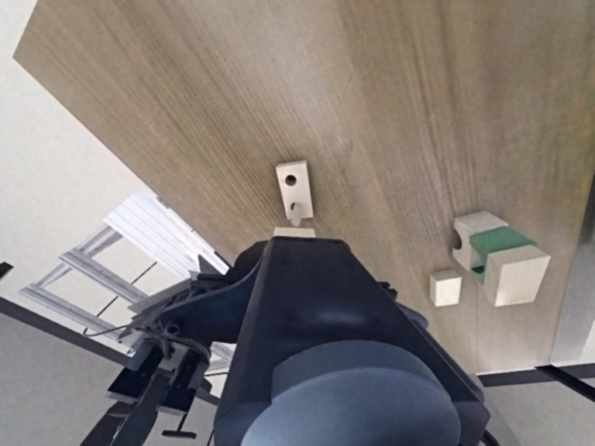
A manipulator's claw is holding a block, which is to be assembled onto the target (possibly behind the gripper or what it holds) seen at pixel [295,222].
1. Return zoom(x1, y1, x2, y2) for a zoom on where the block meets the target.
zoom(240, 180, 340, 280)
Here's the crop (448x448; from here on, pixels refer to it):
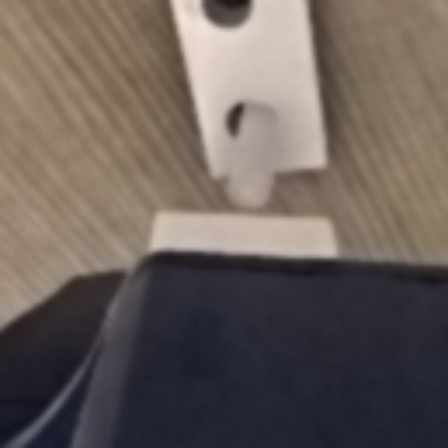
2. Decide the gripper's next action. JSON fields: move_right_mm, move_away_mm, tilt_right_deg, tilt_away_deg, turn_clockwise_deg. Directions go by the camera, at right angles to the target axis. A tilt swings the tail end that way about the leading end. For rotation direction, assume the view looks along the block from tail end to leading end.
{"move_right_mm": -0.8, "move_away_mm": -2.5, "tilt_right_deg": -6, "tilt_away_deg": 4, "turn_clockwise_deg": 0}
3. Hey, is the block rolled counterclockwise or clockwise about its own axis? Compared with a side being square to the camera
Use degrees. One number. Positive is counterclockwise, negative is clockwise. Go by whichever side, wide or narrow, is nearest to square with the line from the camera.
-4
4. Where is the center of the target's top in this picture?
(249, 191)
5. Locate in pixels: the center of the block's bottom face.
(239, 284)
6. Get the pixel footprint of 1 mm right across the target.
4.9
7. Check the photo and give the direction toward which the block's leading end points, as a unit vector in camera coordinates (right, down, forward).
[-0.04, -0.47, 0.88]
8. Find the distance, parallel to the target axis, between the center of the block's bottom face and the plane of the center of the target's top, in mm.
27.5 mm
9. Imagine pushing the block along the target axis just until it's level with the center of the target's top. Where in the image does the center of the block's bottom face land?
(251, 202)
